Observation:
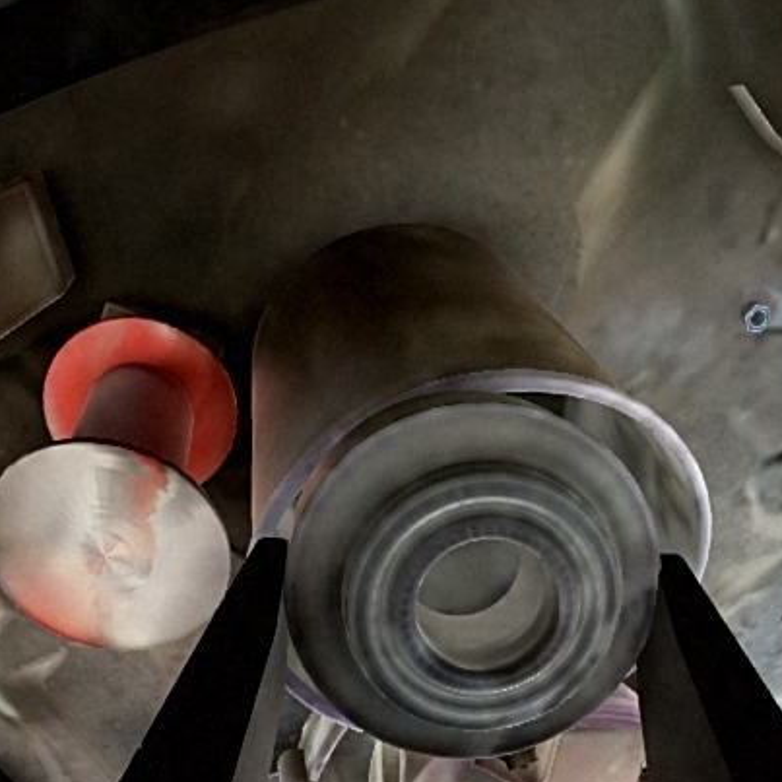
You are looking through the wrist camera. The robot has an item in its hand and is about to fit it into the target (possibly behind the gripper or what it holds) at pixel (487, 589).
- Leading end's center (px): [461, 559]
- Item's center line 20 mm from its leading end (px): [484, 605]
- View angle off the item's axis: 18°
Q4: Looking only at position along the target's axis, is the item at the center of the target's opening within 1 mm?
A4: No
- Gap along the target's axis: 20.0 mm
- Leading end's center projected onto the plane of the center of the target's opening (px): [436, 484]
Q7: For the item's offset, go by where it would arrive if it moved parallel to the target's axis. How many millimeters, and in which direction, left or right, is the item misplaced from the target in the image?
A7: 2.4 mm, left
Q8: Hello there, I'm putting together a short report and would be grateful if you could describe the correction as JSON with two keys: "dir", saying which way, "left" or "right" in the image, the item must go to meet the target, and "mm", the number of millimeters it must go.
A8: {"dir": "right", "mm": 2.4}
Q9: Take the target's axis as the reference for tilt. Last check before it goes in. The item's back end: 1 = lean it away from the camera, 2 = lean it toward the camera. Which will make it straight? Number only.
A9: 1
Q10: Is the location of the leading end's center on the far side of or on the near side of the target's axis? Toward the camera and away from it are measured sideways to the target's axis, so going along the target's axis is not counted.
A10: Near side
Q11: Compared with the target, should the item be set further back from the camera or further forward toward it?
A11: Further back
